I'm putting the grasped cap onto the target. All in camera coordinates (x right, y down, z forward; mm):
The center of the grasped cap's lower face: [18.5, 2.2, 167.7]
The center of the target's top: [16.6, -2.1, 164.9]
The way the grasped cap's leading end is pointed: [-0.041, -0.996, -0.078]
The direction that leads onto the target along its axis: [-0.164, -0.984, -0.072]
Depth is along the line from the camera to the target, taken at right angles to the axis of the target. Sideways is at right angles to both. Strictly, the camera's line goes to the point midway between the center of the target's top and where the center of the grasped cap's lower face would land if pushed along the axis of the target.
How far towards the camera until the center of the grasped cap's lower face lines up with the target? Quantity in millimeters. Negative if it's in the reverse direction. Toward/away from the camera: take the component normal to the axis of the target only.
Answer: +2.6

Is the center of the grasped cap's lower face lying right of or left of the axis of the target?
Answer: right

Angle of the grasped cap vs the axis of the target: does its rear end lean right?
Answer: no
